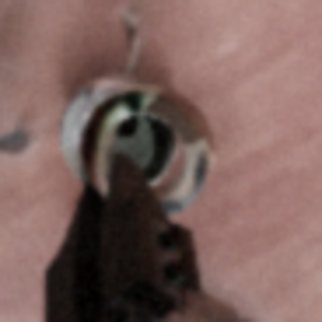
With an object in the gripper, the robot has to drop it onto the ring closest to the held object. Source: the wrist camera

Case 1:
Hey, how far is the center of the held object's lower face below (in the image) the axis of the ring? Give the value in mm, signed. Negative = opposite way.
-2.1
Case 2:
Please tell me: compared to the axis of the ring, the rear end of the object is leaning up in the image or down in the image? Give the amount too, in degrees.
Up, 5 degrees
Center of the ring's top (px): (113, 142)
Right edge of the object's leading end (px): (216, 153)
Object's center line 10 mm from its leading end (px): (142, 156)
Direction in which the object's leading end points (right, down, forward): [0.27, -0.10, 0.96]
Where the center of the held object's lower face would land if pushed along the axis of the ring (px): (157, 140)
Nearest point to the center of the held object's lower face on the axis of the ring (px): (108, 148)
